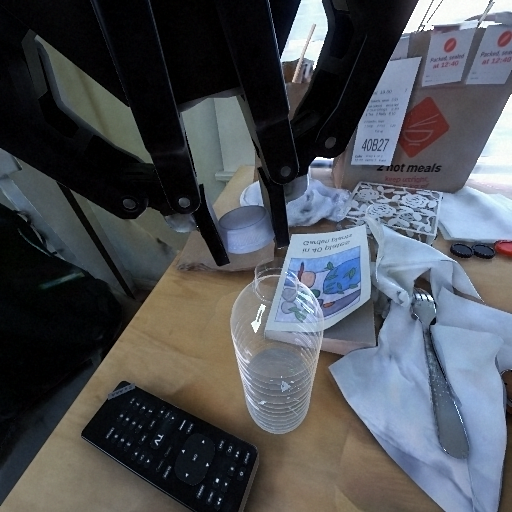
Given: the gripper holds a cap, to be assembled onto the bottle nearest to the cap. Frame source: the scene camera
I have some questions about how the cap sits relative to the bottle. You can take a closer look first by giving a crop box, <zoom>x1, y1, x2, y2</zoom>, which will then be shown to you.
<zoom>170, 180, 340, 350</zoom>
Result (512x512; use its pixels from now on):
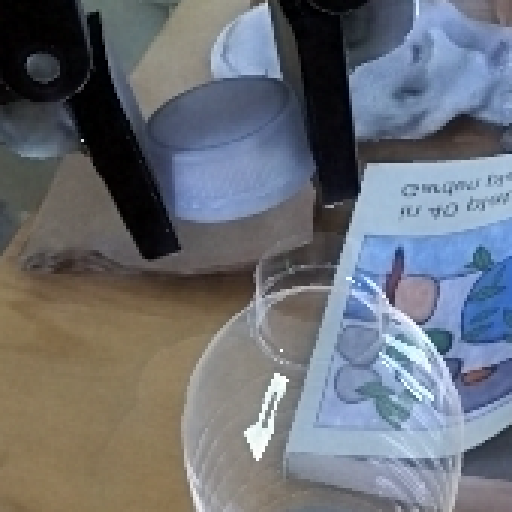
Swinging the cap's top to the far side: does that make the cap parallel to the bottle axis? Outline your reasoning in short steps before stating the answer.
If it were straight, the cap would be seen about 53° from end-on
It's seen about 60° from end-on
Its top leans 60 - 53 = 7° to the far side, so its leading end points to the near side
Answer: no
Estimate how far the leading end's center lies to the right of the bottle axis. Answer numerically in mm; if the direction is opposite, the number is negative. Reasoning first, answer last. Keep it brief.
Leading end at x=237, y=173, bottle at x=319, y=310
Gap along the axis ≈ 30.4 mm
Pushed straight on, it lands at x=249, y=296
Its miss has a component of 69.2 px left
Scale that way ≈ 5.14 px/mm
Offset = 69.2 / 5.14 = 13.5 mm
Answer: -13.5
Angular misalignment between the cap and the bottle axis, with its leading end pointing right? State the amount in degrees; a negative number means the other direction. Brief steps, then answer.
Leading end at x=237, y=173
10 mm back along its center line: x=222, y=122
If it were straight, that would be at x=232, y=123
The difference has a component of 10.4 px left
At about 6.13 px/mm, that's 10.4 / 6.13 = 1.7 mm
Its top leans asin(1.7 / 10) = 10° that way, so its leading end points right
Answer: +10
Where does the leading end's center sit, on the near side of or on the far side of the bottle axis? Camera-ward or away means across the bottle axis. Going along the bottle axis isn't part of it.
far side
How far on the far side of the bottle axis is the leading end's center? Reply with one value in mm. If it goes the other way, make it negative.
+4.8
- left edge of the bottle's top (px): x=247, y=314
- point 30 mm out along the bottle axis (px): x=317, y=187
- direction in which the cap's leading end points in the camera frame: [0.23, 0.79, 0.56]
